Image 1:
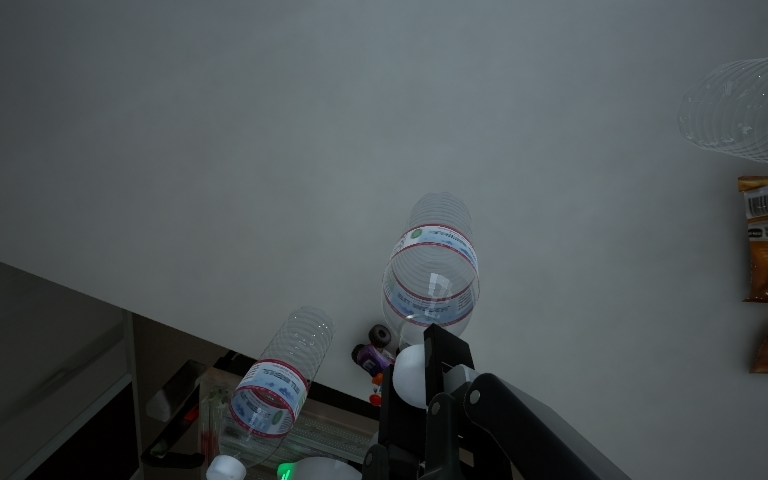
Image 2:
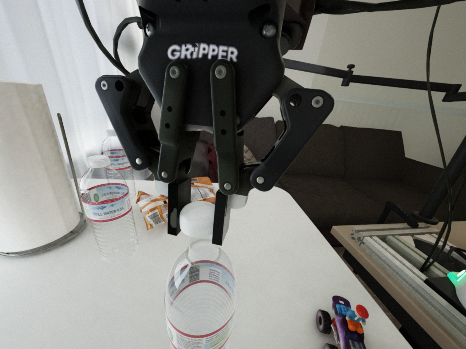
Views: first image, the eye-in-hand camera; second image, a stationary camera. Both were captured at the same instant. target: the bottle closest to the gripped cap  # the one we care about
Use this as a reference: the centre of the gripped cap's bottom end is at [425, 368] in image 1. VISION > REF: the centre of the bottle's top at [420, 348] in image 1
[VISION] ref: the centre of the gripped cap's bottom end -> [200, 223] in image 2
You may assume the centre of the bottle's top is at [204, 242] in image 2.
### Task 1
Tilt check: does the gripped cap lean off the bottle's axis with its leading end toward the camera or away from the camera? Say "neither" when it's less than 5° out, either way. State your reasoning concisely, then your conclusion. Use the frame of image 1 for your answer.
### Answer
Leading end at [425, 368]
10 mm back along its center line: [423, 384]
If it were straight, that would be at [423, 385]
The difference has a component of 0.4 px toward the camera
At about 1.65 px/mm, that's 0.4 / 1.65 = 0.2 mm
Its rear end leans asin(0.2 / 10) = 1° that way, so its leading end points away from the camera
Answer: neither
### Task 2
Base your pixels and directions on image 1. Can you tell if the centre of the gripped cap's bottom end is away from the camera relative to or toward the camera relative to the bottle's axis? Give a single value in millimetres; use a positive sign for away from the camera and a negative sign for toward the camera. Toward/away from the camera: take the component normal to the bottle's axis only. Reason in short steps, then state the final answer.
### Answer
Image 1: leading end at [425, 368], bottle at [420, 348]
Image 2: leading end at [200, 223], bottle at [204, 242]
Let g be the gap along the axis, d the offset away from image 1's camera, and s the offset to the right in image 1
s ≈ 3.4 mm
In image 1 it looks 8.1 mm out along the axis: 0.67 g + 0.74 d - 0.01 s = 8.1
In image 2 it looks -3.6 mm across the axis (right is positive): 0.97 d - 0.23 s = -3.6
Solving: g = 15.3 mm, d = -2.9 mm
Answer: -2.9
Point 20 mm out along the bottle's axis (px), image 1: [416, 379]
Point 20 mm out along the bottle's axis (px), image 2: [205, 220]
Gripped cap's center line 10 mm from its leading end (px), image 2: [200, 212]
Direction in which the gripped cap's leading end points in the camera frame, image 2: [-0.08, 0.91, 0.41]
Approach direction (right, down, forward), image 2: [-0.10, 0.91, 0.40]
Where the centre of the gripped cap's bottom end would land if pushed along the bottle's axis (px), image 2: [199, 239]
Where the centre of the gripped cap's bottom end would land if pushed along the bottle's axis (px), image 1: [427, 345]
